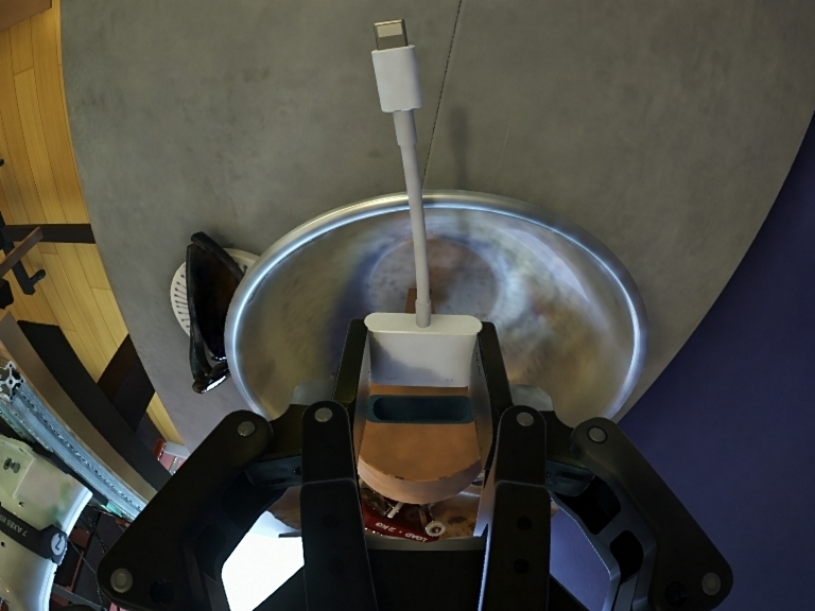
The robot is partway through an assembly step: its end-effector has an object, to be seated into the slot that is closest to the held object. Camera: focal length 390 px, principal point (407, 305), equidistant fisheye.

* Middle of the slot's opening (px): (420, 409)
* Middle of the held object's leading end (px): (420, 378)
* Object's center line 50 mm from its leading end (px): (426, 265)
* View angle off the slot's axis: 34 deg
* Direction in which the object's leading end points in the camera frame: [-0.01, 0.75, 0.66]
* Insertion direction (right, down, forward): [0.00, 0.76, 0.65]
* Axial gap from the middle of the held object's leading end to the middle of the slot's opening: 27.4 mm
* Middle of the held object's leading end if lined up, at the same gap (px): (421, 367)
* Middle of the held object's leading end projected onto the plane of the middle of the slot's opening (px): (418, 418)
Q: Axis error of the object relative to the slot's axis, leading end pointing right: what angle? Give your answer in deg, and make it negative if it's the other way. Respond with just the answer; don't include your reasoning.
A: -1
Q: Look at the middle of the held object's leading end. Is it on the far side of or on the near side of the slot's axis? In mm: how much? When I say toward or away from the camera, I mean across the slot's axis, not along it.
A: Near side, 4.9 mm
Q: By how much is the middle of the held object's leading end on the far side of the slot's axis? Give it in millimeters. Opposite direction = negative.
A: -4.9
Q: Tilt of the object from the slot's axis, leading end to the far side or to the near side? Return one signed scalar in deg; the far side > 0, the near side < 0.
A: 1
